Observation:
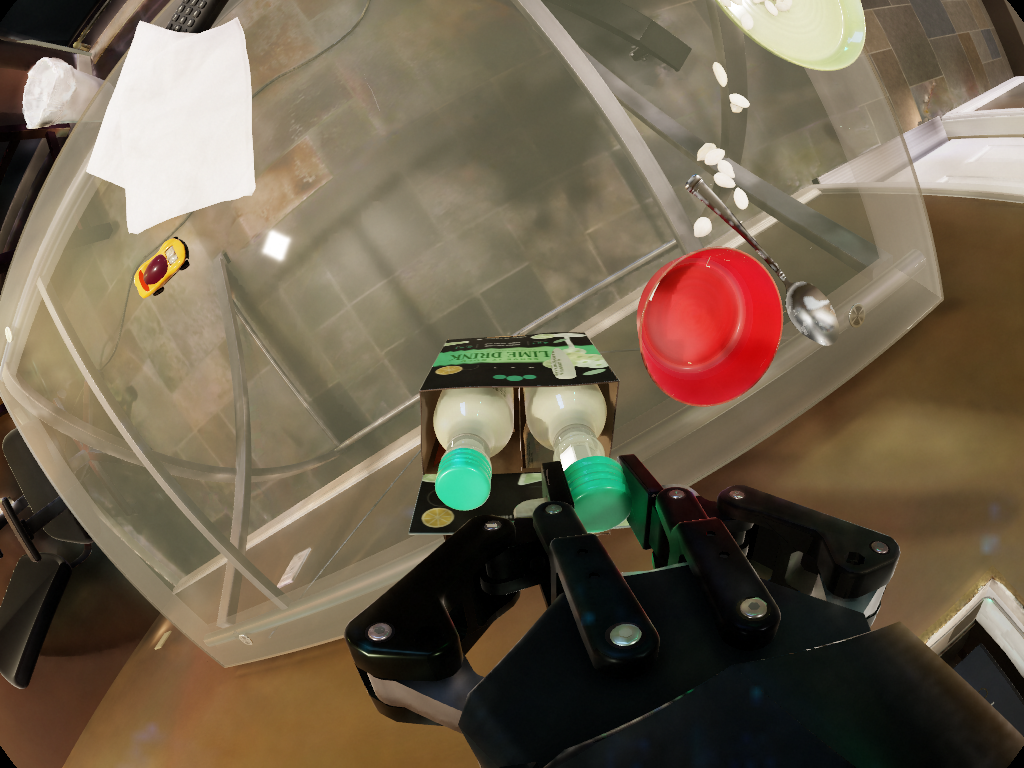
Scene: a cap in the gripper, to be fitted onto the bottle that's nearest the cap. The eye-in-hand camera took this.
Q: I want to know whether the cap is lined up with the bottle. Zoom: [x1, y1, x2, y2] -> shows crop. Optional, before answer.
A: [480, 370, 680, 570]
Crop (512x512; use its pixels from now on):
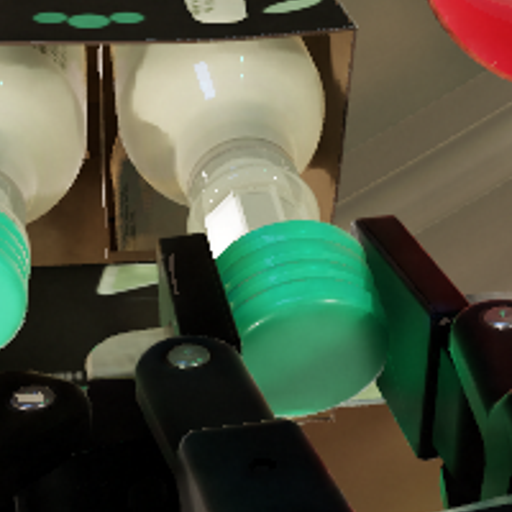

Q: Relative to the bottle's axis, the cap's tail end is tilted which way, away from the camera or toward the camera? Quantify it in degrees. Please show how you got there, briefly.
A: If it were straight, the cap would be seen about 35° from end-on
It's seen about 46° from end-on
Its tail end leans 46 - 35 = 11° away from the camera, so its leading end points toward the camera
Final answer: 11° away

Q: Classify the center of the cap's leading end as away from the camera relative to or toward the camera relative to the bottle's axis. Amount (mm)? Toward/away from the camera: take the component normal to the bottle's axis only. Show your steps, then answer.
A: Leading end at [285, 279], bottle at [267, 271]
Gap along the axis ≈ 25.2 mm
Pushed straight on, it lands at [260, 198]
Its miss has a component of 71.9 px toward the camera
Scale that way ≈ 4.81 px/mm
Offset = 71.9 / 4.81 = 14.9 mm
Final answer: 14.9 mm toward

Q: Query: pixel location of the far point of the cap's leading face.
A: [300, 332]

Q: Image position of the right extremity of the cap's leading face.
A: [366, 256]

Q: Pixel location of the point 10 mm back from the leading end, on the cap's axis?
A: [297, 327]

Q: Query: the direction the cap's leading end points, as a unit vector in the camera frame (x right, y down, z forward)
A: [-0.04, -0.53, 0.85]

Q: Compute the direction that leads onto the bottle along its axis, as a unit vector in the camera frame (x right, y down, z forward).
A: [-0.01, -0.36, 0.93]

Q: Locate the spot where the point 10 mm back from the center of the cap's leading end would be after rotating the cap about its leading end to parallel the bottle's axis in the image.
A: [296, 317]

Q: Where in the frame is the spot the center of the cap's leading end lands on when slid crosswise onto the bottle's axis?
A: [291, 357]
